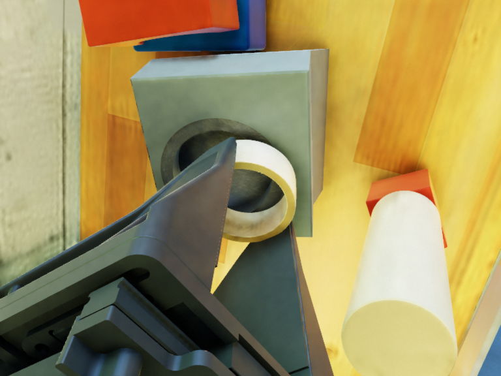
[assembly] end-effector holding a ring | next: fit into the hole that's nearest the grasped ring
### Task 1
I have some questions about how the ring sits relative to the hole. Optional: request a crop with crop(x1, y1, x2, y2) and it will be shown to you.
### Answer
crop(130, 40, 370, 280)
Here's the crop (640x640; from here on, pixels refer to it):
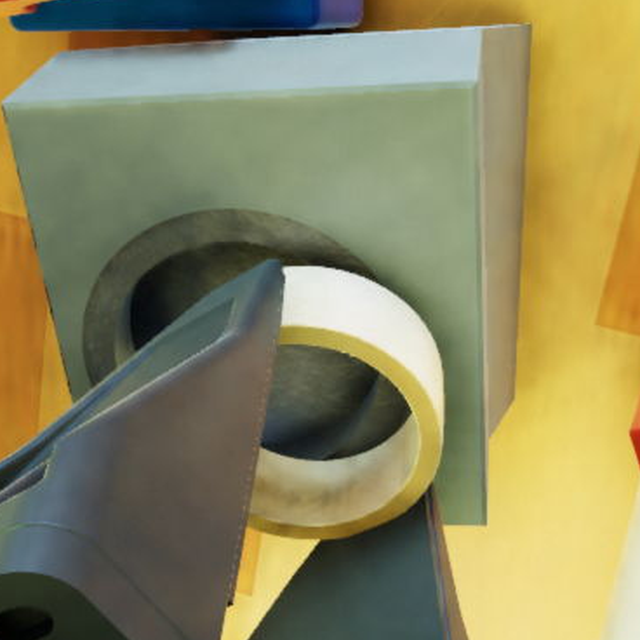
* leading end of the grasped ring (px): (311, 377)
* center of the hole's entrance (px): (245, 364)
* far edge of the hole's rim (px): (214, 466)
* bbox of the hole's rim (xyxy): [114, 241, 378, 473]
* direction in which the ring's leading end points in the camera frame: [0.08, -0.60, 0.79]
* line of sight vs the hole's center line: 32.8°
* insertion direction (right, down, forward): [0.13, -0.53, 0.84]
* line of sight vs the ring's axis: 36.8°
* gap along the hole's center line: 3.0 mm
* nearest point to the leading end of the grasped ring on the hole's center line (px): (241, 374)

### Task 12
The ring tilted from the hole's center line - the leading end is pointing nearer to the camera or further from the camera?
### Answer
nearer

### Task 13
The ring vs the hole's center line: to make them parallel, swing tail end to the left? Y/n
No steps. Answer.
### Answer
yes

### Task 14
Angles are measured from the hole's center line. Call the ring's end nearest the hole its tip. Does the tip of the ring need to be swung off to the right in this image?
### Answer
Yes.

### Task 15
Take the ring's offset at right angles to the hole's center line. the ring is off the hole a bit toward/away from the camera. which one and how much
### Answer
toward, 3.4 mm

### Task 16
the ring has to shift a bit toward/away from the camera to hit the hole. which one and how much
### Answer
away, 3.4 mm
